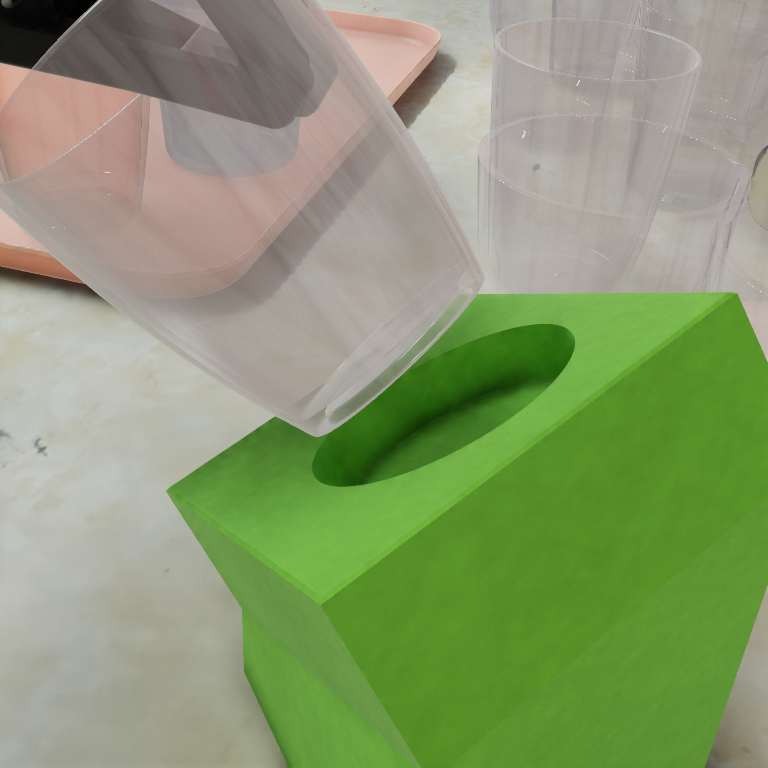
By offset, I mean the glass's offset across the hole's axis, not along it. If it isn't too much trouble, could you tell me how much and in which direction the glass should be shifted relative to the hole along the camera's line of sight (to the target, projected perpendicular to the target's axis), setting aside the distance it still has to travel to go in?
11 mm toward the camera
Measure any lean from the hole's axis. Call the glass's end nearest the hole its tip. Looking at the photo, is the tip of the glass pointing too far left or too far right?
It's pointing too far right.
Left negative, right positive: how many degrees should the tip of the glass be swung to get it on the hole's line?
-15°
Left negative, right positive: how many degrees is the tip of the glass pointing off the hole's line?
15°
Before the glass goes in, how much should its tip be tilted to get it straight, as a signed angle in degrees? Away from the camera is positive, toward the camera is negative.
+8°
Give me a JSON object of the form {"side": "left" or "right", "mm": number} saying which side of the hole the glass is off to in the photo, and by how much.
{"side": "left", "mm": 3}
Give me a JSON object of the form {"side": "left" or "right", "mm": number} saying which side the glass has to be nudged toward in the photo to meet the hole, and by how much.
{"side": "right", "mm": 3}
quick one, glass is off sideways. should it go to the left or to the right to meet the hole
to the right
